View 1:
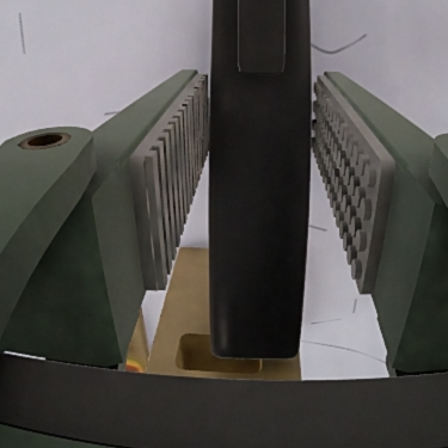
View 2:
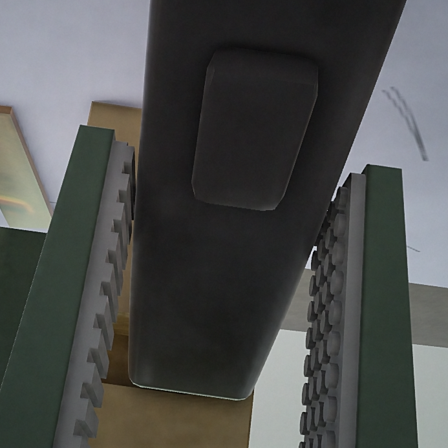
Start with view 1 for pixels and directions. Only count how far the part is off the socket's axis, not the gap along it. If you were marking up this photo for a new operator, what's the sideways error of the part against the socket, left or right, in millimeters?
Right, 12.1 mm

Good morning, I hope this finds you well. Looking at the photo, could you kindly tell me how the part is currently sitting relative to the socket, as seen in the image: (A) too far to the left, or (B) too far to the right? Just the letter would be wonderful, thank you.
B

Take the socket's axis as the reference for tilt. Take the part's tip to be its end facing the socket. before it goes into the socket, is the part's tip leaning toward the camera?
yes

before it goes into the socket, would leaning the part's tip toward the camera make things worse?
yes

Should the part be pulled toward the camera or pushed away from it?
pushed

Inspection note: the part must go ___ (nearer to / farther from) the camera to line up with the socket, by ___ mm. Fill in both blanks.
Farther from, 2.0 mm

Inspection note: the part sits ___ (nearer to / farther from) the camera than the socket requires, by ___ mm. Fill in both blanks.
Nearer to, 2.0 mm
